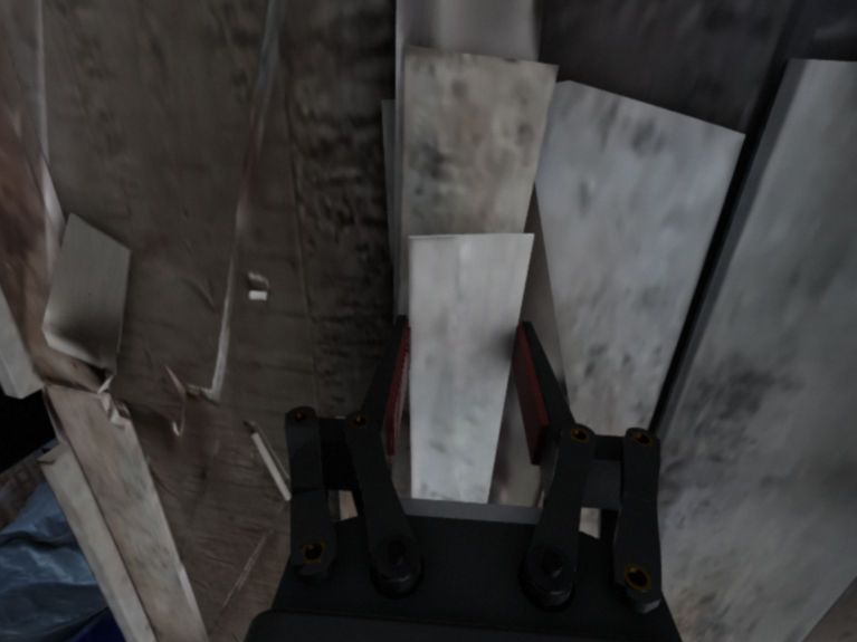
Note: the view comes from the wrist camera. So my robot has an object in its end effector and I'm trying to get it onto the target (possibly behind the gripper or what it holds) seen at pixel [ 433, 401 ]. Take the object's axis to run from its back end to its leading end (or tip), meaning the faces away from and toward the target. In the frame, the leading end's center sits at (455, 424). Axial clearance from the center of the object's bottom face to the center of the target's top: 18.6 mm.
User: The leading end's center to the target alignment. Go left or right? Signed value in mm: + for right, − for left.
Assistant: -16
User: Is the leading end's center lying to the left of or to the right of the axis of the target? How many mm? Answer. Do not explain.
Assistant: right, 16 mm
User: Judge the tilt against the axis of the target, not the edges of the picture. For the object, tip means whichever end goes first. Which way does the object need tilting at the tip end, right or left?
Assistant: Right
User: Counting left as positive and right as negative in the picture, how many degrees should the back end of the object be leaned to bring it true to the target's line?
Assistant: 14°
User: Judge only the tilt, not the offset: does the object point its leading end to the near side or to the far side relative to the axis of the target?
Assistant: near side
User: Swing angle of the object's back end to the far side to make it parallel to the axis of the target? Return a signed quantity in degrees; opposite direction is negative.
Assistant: -2
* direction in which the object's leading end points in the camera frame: [-0.05, -0.48, 0.87]
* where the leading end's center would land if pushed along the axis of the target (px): (459, 405)
